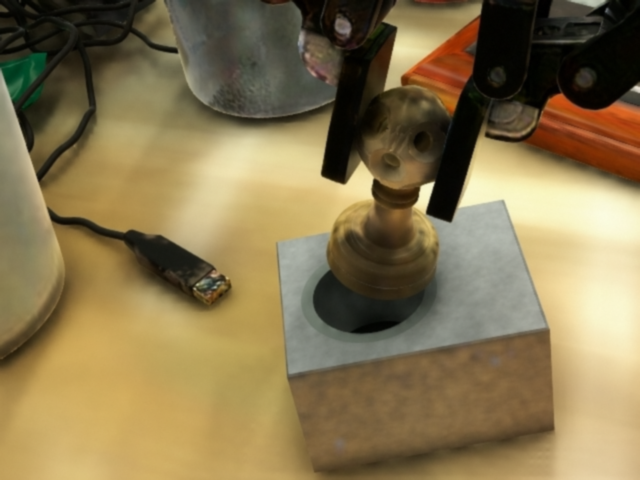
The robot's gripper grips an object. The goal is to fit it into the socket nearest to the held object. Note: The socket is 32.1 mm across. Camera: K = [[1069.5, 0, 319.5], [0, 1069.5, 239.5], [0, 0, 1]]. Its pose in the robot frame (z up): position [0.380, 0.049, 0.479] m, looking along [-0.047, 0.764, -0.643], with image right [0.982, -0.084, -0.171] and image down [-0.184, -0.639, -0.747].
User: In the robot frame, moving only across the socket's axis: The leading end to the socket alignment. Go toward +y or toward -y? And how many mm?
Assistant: -y, 3.8 mm
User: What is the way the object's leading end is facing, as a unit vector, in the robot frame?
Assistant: [-0.25, 0.14, -0.96]
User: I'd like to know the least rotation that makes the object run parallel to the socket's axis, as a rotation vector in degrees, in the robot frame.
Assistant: [-8, -15, 0]
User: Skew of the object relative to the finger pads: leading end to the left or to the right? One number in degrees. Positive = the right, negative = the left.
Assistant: +0.3
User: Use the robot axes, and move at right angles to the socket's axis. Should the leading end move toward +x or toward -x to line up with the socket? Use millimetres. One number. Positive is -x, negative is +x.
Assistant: +5.5
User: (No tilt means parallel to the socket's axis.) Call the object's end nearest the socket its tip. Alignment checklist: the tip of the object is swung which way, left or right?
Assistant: left
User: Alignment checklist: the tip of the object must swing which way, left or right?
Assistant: right
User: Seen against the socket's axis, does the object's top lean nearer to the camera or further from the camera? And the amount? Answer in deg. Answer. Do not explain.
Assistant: nearer, 8.3°
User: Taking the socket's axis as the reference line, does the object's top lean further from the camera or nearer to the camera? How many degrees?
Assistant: nearer, 8.3°
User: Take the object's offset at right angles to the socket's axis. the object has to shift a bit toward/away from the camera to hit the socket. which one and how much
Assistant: toward, 3.8 mm
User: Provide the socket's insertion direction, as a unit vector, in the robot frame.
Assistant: [0.00, 0.00, -1.00]
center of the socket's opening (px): [368, 292]
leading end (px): [381, 257]
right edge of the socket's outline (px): [424, 281]
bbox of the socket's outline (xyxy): [312, 254, 424, 333]
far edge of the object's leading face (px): [375, 216]
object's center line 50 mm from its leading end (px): [410, 123]
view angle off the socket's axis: 46.7°
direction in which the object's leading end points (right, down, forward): [-0.10, 0.67, 0.73]
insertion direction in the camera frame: [0.17, 0.75, 0.64]
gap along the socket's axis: 8.6 mm
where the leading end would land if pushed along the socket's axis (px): [385, 279]
